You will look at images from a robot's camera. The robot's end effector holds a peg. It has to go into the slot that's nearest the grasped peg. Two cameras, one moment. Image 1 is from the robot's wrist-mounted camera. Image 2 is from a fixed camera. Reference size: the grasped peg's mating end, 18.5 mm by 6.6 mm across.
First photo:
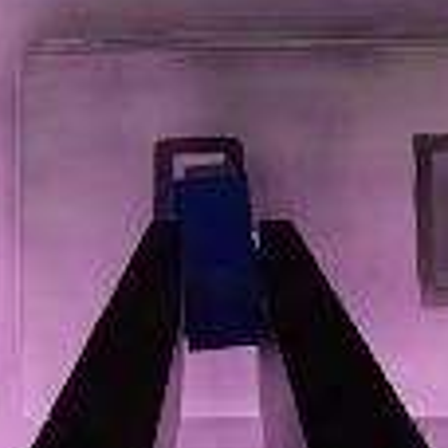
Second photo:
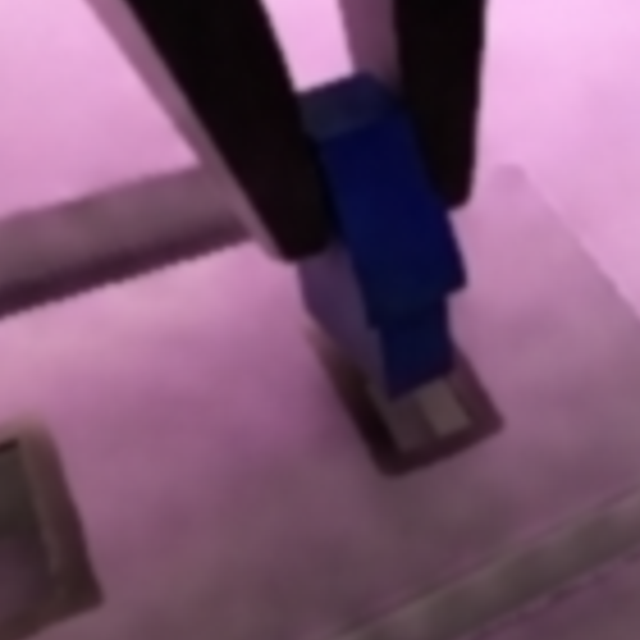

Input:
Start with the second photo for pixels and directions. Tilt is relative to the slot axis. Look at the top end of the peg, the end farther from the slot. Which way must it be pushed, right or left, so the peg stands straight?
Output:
Right
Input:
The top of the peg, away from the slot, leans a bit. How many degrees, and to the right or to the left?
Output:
5° to the left
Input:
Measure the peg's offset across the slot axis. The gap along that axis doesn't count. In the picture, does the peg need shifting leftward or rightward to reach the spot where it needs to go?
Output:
It needs shifting rightward.
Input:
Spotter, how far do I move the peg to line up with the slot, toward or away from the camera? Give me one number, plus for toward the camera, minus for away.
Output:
-1.1 mm
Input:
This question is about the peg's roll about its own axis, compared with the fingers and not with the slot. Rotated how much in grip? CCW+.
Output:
+7°
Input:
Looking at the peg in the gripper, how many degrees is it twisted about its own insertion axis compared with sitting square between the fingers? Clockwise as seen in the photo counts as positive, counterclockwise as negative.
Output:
-7°
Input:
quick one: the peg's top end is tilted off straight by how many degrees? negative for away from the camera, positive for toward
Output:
-8°
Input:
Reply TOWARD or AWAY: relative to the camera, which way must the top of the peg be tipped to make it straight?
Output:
TOWARD
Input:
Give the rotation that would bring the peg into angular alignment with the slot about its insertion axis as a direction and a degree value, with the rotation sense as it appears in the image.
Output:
clockwise 6 deg
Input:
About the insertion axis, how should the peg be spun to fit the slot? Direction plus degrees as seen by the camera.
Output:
CW 6°
